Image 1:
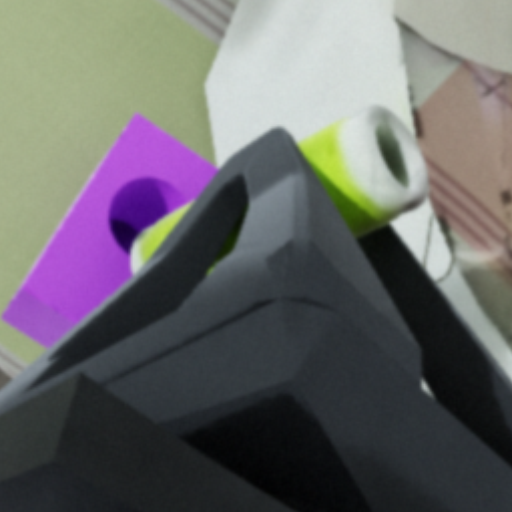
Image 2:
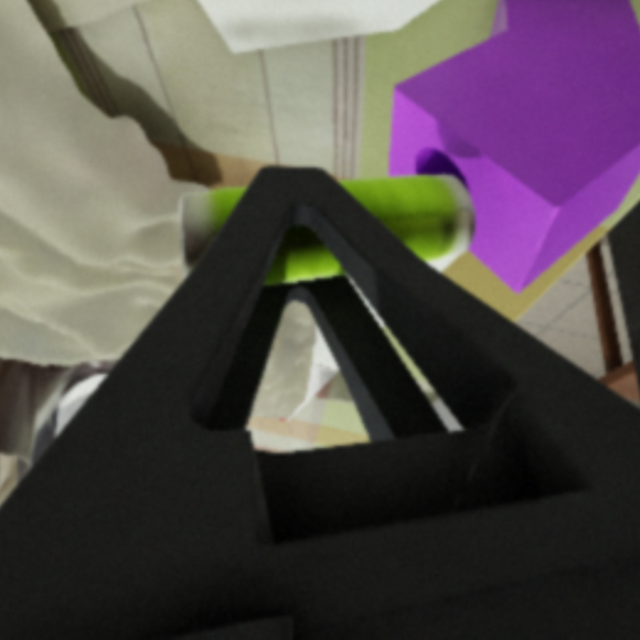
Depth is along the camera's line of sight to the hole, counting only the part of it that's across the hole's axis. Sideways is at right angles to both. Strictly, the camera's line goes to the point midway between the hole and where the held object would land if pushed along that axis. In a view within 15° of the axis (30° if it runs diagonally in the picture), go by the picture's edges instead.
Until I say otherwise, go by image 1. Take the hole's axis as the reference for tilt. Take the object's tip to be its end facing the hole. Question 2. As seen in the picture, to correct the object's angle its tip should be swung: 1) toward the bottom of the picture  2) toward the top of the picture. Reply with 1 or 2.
2
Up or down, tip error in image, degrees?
Down 10°
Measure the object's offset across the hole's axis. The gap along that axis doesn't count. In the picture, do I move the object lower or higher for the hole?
Move it higher in the picture.
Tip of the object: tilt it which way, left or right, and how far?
22° to the right
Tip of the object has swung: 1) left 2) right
1
